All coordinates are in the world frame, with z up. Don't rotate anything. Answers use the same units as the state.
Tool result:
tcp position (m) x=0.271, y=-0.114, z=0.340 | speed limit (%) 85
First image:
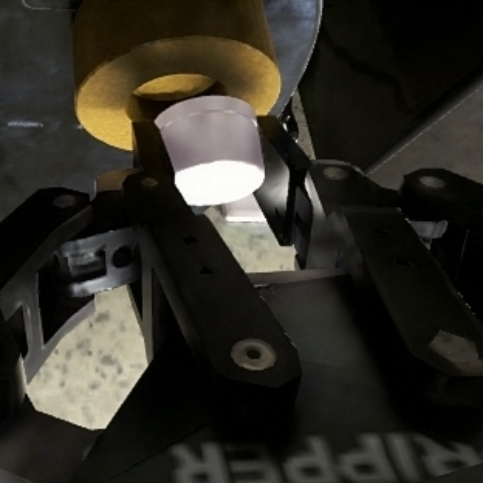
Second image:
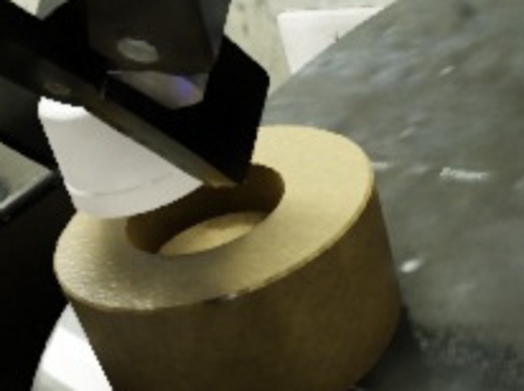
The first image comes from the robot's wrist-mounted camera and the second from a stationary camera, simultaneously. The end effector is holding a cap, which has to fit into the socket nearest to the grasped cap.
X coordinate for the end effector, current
0.271
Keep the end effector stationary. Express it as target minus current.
x=0.000, y=0.000, z=0.000
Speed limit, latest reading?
85%
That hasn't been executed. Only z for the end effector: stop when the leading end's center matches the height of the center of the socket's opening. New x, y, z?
x=0.271, y=-0.114, z=0.330
